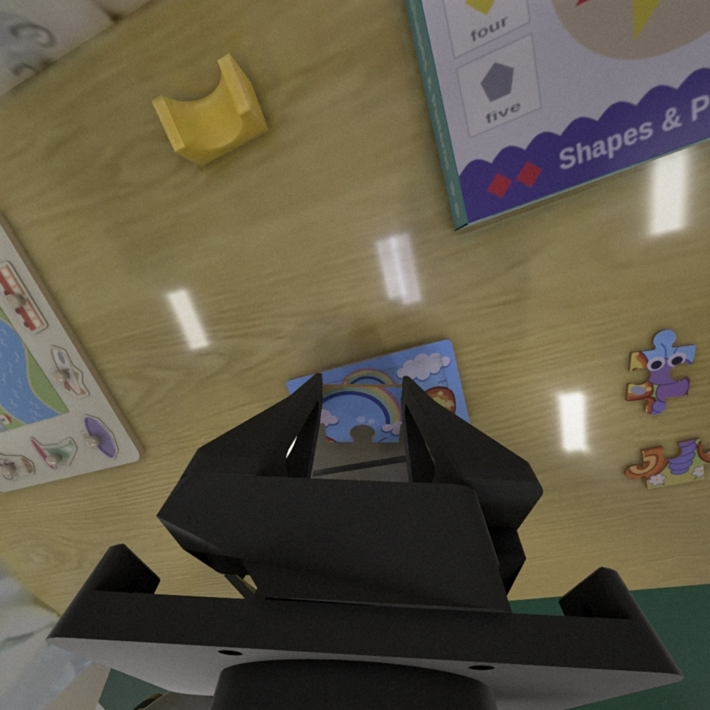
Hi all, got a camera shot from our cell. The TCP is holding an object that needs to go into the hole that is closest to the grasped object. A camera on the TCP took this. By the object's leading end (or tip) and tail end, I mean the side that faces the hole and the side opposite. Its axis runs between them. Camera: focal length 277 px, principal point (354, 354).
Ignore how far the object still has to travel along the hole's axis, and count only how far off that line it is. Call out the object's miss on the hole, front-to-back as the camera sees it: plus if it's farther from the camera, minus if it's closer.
+6 mm
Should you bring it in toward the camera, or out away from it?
In toward the camera
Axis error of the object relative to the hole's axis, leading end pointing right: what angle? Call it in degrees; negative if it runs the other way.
-16
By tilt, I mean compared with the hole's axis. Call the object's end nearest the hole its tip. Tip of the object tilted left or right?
Left
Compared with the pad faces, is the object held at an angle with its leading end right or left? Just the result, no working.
right
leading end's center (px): (362, 440)
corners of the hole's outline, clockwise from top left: (313, 470), (431, 450), (433, 457), (312, 476)
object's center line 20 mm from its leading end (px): (362, 416)
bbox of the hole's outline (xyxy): [312, 450, 433, 476]
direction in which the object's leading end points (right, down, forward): [0.03, 0.84, 0.55]
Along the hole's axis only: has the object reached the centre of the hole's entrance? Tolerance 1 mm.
no
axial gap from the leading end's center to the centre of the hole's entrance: 14 mm
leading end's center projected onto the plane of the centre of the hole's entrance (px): (369, 454)
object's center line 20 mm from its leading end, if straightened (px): (352, 418)
